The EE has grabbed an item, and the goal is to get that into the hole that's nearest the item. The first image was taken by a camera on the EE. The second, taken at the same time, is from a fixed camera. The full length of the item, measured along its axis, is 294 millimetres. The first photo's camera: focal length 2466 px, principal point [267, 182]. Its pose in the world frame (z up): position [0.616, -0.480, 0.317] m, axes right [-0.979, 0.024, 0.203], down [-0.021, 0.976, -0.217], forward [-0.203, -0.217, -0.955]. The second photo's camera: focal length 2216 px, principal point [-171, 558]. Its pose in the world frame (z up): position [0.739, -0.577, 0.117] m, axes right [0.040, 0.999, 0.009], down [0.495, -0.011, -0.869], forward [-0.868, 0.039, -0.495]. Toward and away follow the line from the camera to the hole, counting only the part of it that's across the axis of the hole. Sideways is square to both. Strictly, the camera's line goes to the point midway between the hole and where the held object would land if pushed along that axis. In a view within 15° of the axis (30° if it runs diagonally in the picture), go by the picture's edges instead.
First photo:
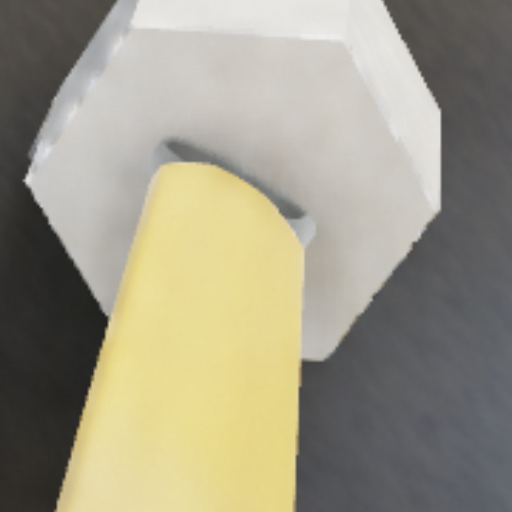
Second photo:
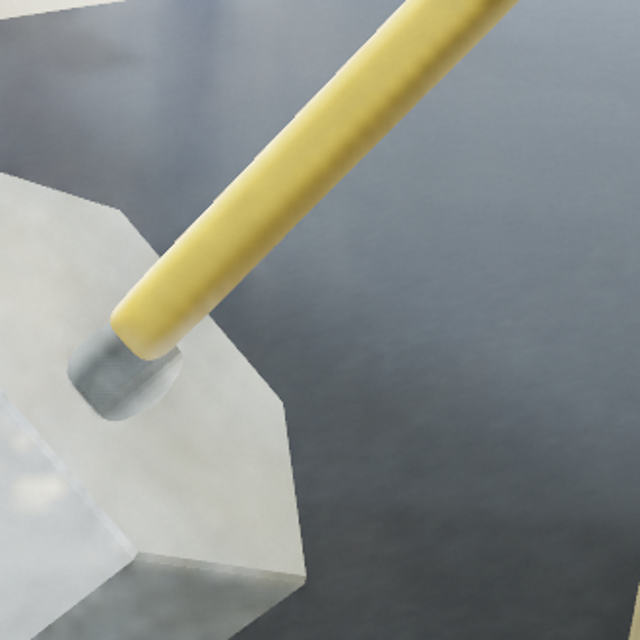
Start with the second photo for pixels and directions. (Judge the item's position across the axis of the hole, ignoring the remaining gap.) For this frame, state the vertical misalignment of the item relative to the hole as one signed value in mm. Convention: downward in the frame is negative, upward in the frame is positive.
+1.6 mm
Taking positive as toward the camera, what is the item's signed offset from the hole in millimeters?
+0.7 mm
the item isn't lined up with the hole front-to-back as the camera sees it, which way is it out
forward, toward the camera
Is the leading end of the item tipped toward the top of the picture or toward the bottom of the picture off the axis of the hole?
down
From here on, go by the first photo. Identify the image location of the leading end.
[230, 200]
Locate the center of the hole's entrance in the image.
[230, 198]
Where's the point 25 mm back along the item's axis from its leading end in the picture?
[212, 287]
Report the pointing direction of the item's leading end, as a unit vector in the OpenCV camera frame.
[0.06, -0.37, 0.93]
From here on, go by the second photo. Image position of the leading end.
[147, 325]
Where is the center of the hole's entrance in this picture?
[128, 365]
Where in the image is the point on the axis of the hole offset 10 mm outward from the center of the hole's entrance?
[209, 297]
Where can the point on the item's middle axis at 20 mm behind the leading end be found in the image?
[307, 171]
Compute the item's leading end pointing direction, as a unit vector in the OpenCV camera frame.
[-0.58, 0.57, 0.58]
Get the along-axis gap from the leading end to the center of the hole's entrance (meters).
0.0042 m
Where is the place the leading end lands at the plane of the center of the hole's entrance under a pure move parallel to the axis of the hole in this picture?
[113, 353]
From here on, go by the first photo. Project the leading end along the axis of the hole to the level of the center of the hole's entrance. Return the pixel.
[233, 185]
